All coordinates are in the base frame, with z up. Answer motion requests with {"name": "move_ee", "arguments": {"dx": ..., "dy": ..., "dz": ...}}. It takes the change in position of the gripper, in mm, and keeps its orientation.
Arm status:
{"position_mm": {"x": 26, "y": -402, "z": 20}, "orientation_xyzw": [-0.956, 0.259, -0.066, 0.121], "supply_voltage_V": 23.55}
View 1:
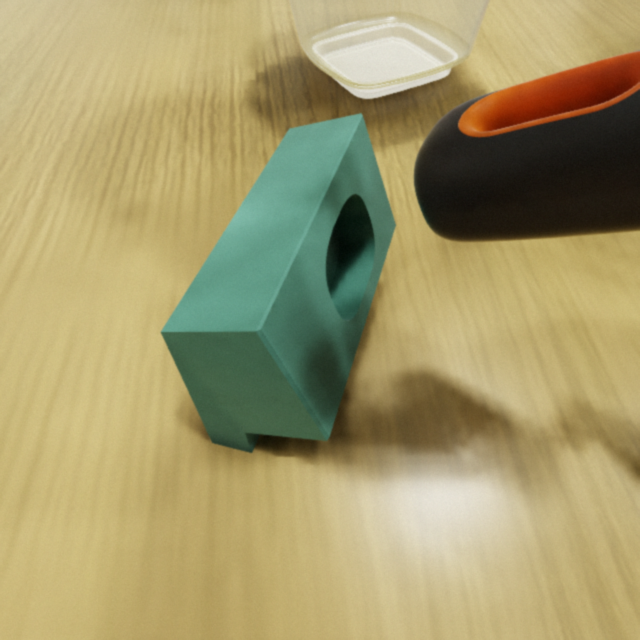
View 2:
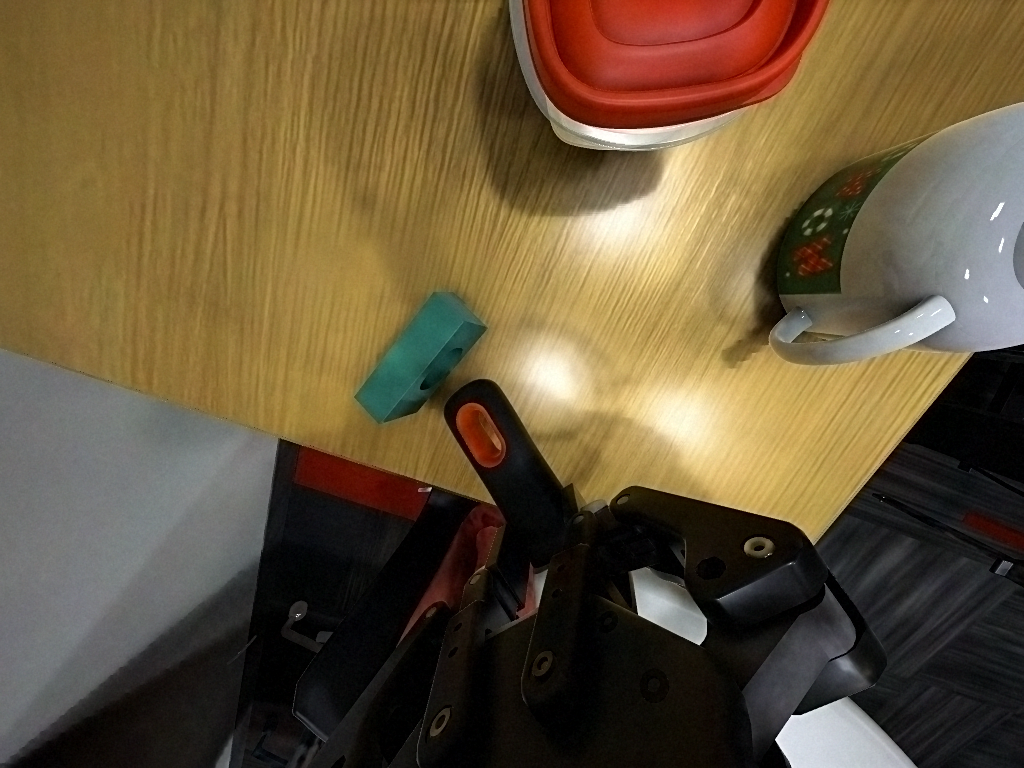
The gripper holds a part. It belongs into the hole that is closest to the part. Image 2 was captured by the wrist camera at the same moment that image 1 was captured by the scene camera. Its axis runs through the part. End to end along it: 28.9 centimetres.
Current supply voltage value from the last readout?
23.55 V
